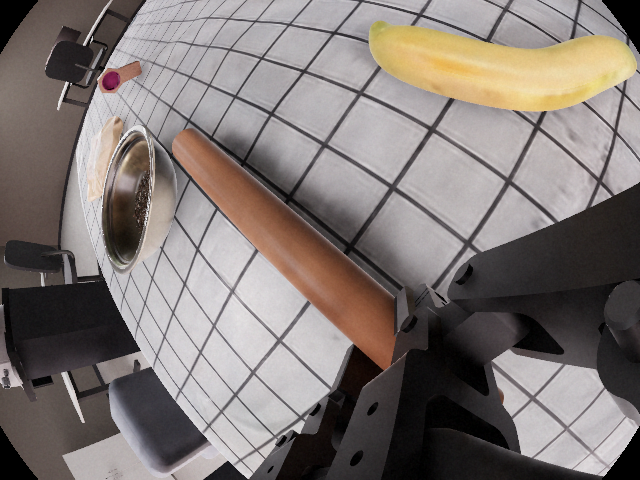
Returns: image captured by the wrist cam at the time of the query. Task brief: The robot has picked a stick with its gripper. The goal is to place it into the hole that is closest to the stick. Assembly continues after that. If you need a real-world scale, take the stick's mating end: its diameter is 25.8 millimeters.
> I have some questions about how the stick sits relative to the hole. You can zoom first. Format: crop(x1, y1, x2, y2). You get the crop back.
crop(80, 10, 280, 210)
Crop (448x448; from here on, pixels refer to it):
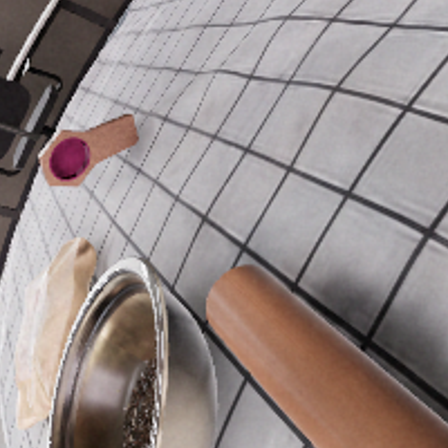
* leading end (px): [240, 300]
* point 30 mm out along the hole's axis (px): [76, 163]
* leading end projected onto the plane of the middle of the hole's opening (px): [89, 185]
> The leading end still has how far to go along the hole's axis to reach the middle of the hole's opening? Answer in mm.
Hard to tell when looking along the axis: probably 236 to 282 mm. A side view would help.
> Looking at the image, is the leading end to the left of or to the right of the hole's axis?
right
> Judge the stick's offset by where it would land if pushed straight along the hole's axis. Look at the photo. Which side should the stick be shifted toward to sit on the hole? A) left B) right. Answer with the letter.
A
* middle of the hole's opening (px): [70, 159]
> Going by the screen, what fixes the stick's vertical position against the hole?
Bring it higher
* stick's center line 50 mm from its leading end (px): [308, 367]
